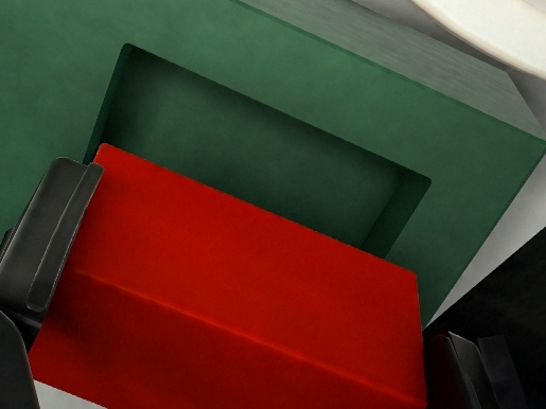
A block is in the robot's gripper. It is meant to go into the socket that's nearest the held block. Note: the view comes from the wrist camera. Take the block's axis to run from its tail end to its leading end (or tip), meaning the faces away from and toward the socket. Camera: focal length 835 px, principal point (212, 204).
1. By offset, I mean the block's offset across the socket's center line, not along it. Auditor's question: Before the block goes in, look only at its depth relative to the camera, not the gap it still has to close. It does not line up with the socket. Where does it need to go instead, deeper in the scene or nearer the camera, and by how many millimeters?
Nearer the camera, 7.6 mm
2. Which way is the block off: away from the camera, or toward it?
away
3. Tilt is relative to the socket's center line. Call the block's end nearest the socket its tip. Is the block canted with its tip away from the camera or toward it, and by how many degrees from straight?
Tip toward the camera, 11.9°
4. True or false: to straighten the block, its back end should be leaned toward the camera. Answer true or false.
true
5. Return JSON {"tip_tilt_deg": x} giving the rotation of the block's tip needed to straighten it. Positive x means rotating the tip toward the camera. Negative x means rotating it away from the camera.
{"tip_tilt_deg": -11.9}
